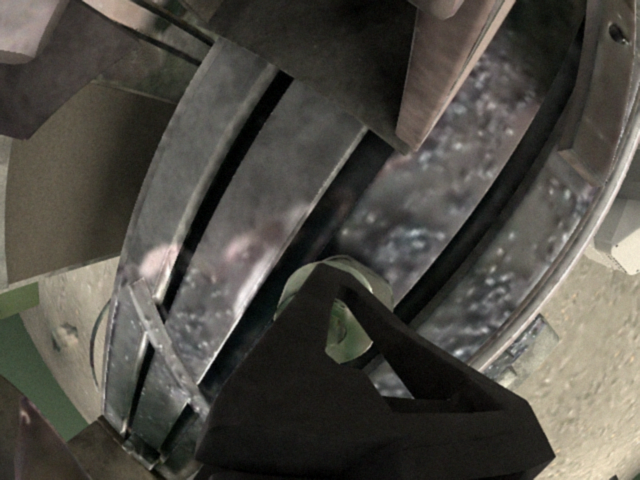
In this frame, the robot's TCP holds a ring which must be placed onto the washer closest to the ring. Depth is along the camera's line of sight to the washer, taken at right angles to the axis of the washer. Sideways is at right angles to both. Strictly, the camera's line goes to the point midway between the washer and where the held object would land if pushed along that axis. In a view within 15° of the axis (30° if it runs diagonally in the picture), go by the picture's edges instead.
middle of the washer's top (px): [344, 304]
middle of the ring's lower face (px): [327, 300]
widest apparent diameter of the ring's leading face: 90 px
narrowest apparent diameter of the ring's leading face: 73 px
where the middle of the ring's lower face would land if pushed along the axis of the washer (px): [332, 293]
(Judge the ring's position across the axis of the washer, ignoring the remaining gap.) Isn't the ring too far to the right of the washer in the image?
No
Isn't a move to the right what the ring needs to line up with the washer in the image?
Yes
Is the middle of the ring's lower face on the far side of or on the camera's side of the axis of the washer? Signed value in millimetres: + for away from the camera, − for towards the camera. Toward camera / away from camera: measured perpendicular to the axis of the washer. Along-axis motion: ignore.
-2
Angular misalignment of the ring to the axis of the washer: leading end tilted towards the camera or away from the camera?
towards
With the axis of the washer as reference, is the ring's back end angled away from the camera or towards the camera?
away
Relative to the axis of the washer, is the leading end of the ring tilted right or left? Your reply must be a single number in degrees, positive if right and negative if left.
-14
